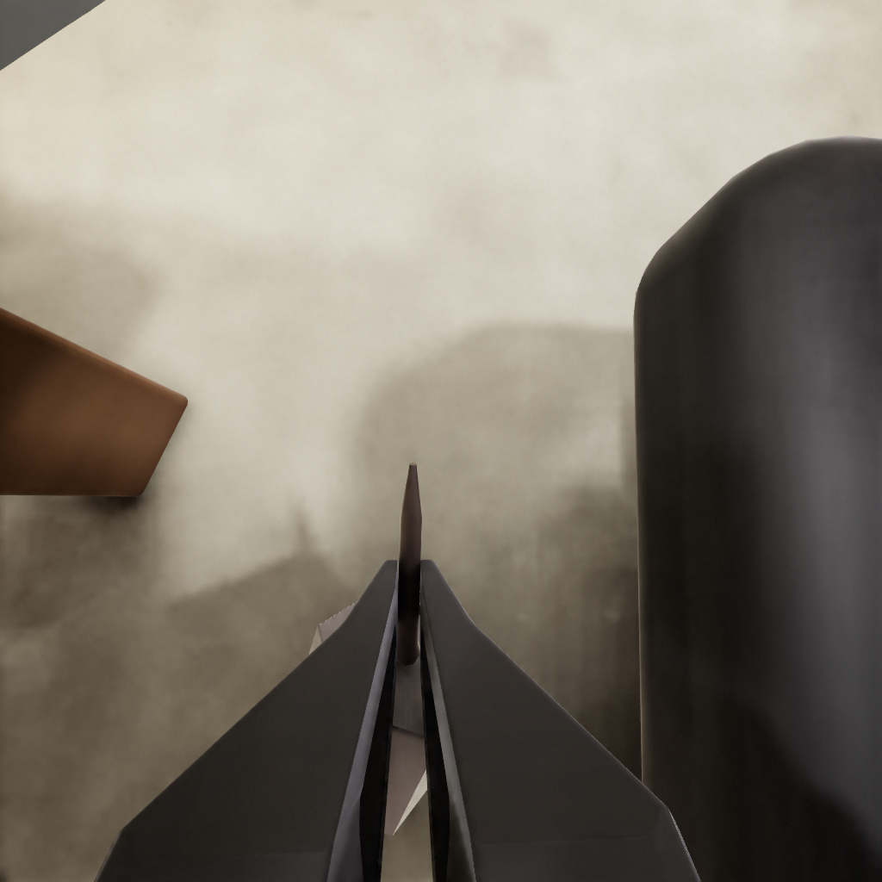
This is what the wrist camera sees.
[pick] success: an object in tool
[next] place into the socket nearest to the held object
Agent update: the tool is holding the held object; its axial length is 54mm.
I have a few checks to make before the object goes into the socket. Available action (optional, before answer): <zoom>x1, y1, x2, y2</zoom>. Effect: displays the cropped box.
<zoom>310, 570, 500, 760</zoom>
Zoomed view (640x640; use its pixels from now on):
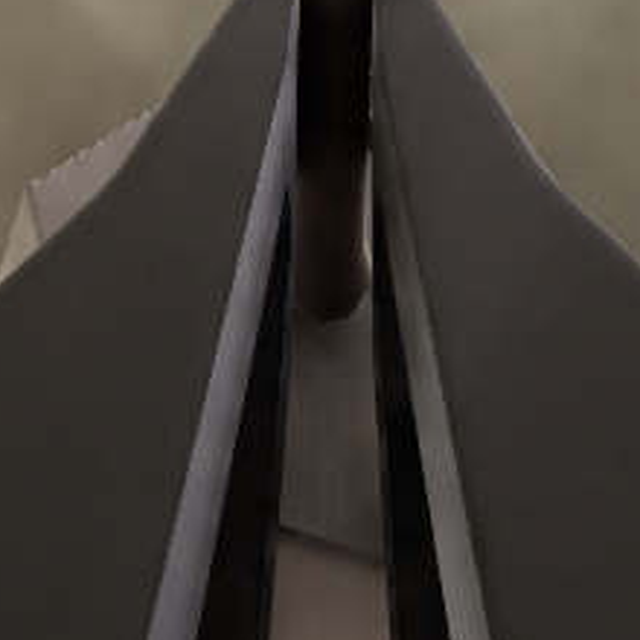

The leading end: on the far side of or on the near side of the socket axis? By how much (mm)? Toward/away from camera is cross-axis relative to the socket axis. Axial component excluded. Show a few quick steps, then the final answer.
Leading end at [327, 290], socket at [318, 278]
Gap along the axis ≈ 3.3 mm
Pushed straight in, it lands at [314, 320]
Its miss has a component of 38.7 px to the near side
Scale that way ≈ 10.16 px/mm
Offset = 38.7 / 10.16 = 3.8 mm
Answer: 3.8 mm to the near side
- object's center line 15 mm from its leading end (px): [332, 130]
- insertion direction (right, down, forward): [-0.32, 0.87, 0.37]
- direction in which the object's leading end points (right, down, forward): [-0.05, 0.94, 0.33]
